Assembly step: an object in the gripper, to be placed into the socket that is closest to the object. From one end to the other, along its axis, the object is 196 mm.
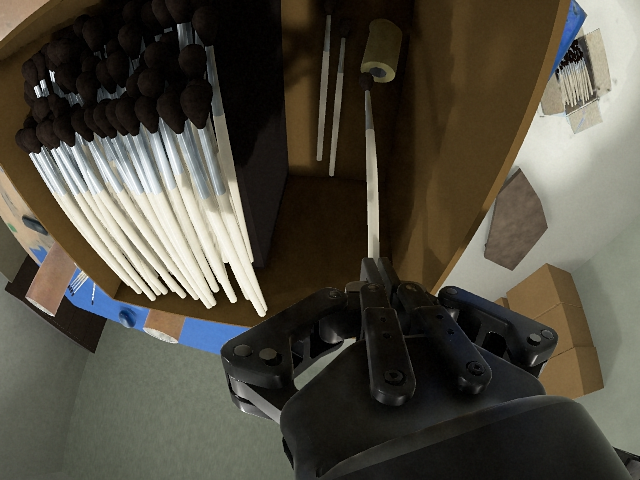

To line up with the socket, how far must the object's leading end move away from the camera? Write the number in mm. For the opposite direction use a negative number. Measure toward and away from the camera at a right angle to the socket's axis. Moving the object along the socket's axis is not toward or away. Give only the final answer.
-1.8

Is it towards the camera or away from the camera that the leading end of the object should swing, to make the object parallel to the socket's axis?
Towards

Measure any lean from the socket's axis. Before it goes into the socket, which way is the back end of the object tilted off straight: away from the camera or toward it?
The back end is tilted 10° toward the camera.

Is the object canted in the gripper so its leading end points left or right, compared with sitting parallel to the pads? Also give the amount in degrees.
0°

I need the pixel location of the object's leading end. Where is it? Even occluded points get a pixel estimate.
x=365, y=74

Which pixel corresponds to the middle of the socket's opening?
x=377, y=72

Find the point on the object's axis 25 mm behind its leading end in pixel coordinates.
x=367, y=96

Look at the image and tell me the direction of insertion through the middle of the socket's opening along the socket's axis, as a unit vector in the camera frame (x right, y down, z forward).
[0.24, -0.97, 0.02]

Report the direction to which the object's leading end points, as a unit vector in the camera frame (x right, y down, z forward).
[0.03, -0.98, 0.19]

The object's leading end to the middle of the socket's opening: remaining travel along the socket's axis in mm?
3.7 mm

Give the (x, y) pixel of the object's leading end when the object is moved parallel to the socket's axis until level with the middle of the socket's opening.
x=366, y=71
